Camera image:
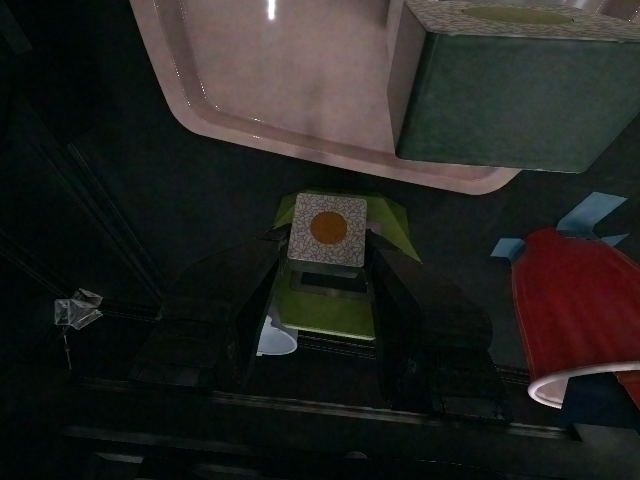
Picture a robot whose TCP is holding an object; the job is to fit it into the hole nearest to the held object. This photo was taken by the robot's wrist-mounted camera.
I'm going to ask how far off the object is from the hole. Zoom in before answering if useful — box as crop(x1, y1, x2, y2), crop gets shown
crop(230, 150, 420, 340)
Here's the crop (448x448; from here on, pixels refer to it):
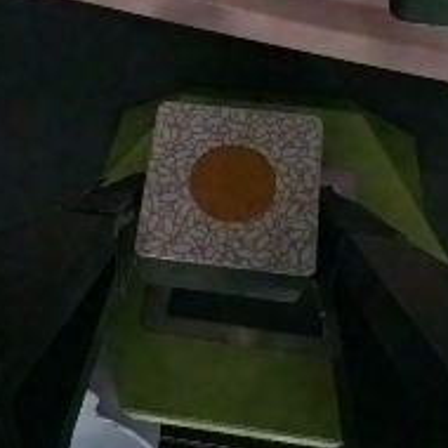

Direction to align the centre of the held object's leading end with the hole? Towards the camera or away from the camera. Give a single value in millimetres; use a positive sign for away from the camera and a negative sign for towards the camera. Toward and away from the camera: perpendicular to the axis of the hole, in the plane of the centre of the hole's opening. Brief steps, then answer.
Leading end at (227, 219), hole at (253, 246)
Gap along the axis ≈ 8.4 mm
Pushed straight in, it lands at (227, 232)
Its miss has a component of 13.6 px away from the camera
Scale that way ≈ 3.68 px/mm
Offset = 13.6 / 3.68 = 3.7 mm
Answer: -3.7

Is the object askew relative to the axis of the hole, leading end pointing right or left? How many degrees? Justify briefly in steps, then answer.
Leading end at (227, 219)
20 mm back along its center line: (232, 184)
If it were straight, that would be at (226, 182)
The difference has a component of 5.8 px right
At about 4.71 px/mm, that's 5.8 / 4.71 = 1.2 mm
Its tail end leans asin(1.2 / 20) = 3° that way, so its leading end points left
Answer: left, 3 deg

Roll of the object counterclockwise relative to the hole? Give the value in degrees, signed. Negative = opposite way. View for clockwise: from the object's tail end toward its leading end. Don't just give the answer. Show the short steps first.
Across its leading end, its midline runs from (152, 210) to (303, 227)
Matched to the hole, that would run from (152, 208) to (302, 230)
So it's rolled about 2° counterclockwise
Answer: 2

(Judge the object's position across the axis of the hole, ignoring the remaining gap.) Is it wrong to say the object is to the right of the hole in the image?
Yes

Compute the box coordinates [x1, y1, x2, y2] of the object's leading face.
[140, 143, 306, 303]

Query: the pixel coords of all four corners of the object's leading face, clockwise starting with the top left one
(163, 143), (306, 159), (298, 303), (140, 285)

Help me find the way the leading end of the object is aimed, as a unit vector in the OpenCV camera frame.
[-0.03, 0.38, 0.92]
